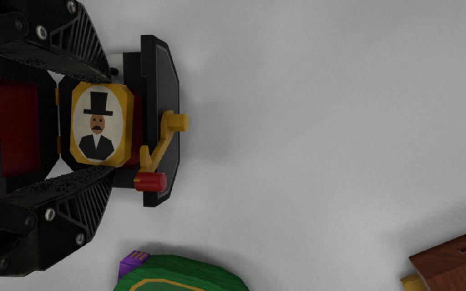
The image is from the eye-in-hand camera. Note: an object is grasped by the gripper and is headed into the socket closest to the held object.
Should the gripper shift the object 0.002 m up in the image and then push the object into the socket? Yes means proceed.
No. That move goes the wrong way. Swing the object's rear end 4° towards the camera, pivoting on its leading end. Turn it 5° counterclockwise, as seen from its rear end. Shift the object 0.002 m down in the image. Then slide it straight in.
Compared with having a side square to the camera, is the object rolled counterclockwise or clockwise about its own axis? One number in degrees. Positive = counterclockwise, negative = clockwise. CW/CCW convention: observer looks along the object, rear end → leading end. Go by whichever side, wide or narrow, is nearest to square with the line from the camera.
-5
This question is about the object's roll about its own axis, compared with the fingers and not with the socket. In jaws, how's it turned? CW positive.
+6°
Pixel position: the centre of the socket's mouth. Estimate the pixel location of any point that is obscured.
[112, 127]
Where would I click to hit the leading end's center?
[105, 124]
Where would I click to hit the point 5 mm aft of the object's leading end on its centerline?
[99, 124]
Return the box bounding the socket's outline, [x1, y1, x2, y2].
[83, 86, 142, 168]
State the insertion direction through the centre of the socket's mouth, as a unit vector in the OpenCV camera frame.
[0.20, -0.08, 0.98]
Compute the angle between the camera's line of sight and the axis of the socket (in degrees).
32°
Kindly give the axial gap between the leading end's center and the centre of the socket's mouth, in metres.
0.008 m
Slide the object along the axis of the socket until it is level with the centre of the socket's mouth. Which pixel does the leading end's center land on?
[112, 124]
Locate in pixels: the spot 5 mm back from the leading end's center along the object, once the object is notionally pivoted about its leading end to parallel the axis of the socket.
[100, 124]
